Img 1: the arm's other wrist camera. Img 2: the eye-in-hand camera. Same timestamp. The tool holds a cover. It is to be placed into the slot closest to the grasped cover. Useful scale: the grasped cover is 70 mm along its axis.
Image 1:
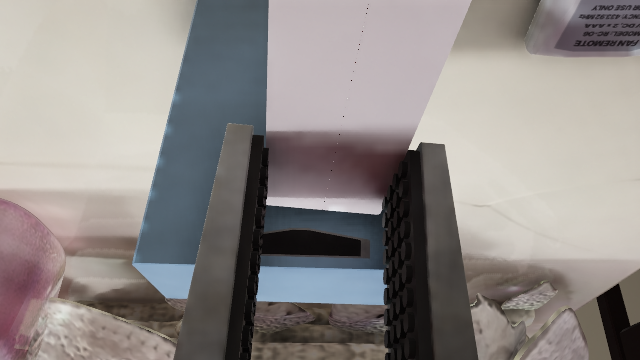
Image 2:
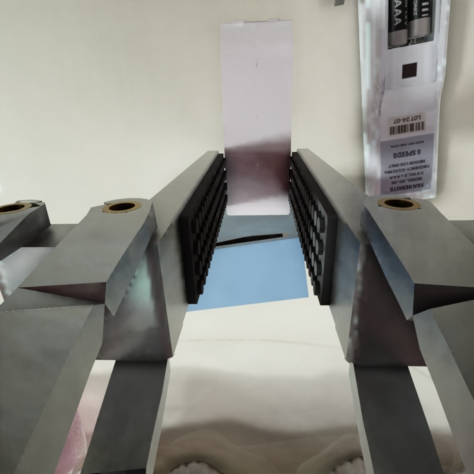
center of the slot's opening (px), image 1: (299, 242)
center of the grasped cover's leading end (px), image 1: (322, 206)
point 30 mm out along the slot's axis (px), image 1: (286, 175)
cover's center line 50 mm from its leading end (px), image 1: (361, 19)
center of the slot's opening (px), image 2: (247, 239)
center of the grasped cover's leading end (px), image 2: (258, 214)
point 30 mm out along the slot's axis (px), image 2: (234, 165)
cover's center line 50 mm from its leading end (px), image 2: (256, 81)
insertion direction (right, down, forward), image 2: [0.18, 0.92, 0.35]
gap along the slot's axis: 8 mm
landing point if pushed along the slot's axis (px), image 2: (261, 232)
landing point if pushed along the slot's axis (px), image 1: (323, 221)
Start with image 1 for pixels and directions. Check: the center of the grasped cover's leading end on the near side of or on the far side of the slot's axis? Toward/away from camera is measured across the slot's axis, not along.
far side
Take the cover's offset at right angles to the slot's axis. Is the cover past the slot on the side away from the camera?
Yes
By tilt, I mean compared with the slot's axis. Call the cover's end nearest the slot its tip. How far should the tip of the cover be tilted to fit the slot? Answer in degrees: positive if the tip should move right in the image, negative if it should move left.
+9.0°
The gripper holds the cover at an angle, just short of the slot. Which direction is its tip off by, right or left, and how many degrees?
Left, 9.0 degrees
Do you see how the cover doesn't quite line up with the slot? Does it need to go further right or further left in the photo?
It needs to go further left.
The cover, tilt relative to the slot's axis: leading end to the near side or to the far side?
near side
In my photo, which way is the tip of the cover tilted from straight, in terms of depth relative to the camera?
Toward the camera
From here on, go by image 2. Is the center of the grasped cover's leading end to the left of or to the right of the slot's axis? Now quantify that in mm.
right, 6 mm
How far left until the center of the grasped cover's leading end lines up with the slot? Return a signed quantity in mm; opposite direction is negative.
6
